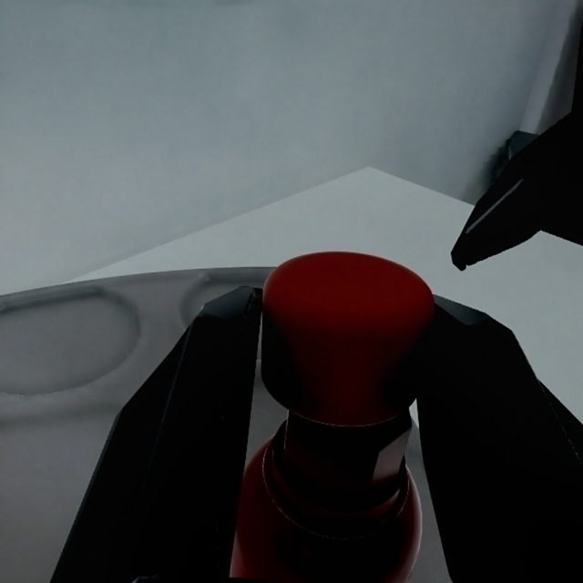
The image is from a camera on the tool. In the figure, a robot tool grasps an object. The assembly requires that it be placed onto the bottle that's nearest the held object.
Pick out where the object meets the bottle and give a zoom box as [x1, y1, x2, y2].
[180, 260, 440, 520]
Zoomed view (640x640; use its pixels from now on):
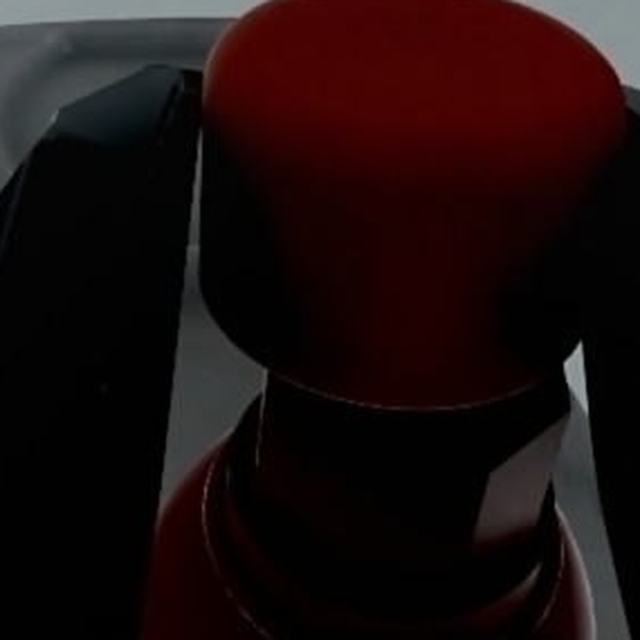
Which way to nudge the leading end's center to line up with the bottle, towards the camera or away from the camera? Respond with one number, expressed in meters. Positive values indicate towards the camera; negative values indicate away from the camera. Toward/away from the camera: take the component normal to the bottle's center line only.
0.0018
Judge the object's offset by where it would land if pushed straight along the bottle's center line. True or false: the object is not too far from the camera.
False
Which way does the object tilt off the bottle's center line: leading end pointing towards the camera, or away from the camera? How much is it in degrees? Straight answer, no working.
6° towards
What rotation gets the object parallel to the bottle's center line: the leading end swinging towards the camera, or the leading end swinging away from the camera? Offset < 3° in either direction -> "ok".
Away
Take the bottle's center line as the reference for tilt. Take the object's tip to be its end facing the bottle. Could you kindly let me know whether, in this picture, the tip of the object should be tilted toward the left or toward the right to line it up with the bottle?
The tip should be tilted toward the left.
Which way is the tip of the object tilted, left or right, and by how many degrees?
Right, 3 degrees
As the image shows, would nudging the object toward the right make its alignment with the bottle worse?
No
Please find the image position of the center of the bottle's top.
(418, 346)
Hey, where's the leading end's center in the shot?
(391, 280)
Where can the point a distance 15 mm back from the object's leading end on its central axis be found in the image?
(410, 115)
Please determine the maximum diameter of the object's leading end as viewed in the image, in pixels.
392
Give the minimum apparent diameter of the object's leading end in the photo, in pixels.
229
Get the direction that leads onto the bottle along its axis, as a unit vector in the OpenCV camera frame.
[-0.08, 0.82, 0.56]
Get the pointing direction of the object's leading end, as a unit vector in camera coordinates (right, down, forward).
[-0.05, 0.89, 0.46]
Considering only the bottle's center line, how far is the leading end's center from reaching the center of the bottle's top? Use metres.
0.0046 m
